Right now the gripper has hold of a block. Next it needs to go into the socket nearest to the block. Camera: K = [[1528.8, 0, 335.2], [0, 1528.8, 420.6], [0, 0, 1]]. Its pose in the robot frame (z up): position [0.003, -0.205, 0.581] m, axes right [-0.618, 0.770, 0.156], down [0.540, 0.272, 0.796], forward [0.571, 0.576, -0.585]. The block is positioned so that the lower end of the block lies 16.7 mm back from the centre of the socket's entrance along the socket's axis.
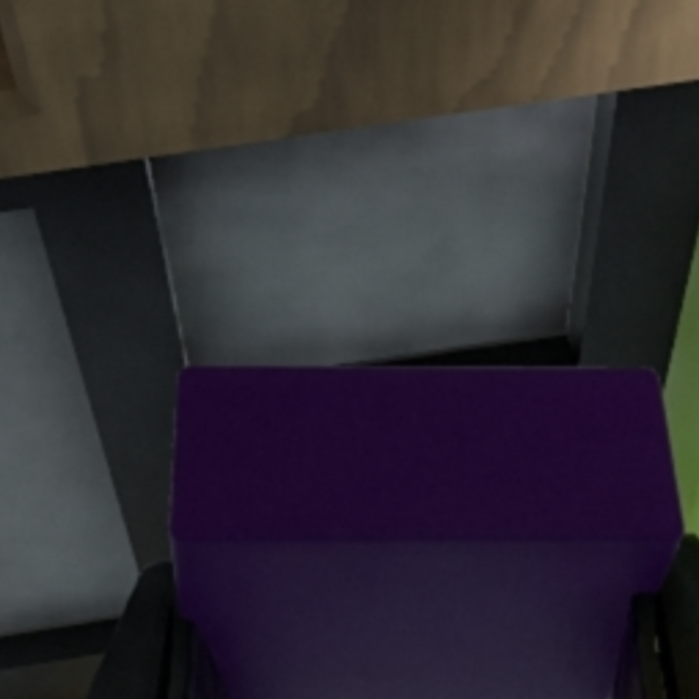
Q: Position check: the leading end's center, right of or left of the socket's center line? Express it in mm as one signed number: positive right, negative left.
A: -2.1
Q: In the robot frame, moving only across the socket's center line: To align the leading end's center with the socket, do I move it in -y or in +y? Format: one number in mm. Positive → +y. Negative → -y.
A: 0.2
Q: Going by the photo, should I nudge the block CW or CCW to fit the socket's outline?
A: Nudge it 4° CCW.
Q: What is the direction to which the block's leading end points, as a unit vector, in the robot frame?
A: [-0.12, 0.09, -0.99]
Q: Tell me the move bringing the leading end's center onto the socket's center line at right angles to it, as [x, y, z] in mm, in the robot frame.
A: [-2.7, 0.2, 0.0]
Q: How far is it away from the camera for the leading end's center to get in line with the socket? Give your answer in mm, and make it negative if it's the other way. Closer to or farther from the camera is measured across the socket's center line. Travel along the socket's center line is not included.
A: -1.6
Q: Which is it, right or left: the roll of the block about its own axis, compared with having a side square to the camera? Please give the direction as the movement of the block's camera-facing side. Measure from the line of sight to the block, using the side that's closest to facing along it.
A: Right
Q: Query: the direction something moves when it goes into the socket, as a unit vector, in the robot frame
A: [0.00, 0.00, -1.00]
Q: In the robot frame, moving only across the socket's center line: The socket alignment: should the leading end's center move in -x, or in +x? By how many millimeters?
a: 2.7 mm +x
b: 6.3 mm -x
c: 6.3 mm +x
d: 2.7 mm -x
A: d
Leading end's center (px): (403, 488)
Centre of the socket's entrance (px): (386, 269)
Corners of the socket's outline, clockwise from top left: (138, 140), (621, 72), (579, 369), (196, 428)
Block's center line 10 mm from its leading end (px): (410, 631)
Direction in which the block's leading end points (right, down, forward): [-0.02, -0.83, 0.56]
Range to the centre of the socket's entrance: 10.6 cm
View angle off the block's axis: 59°
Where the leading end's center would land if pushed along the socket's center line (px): (360, 291)
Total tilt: 8°
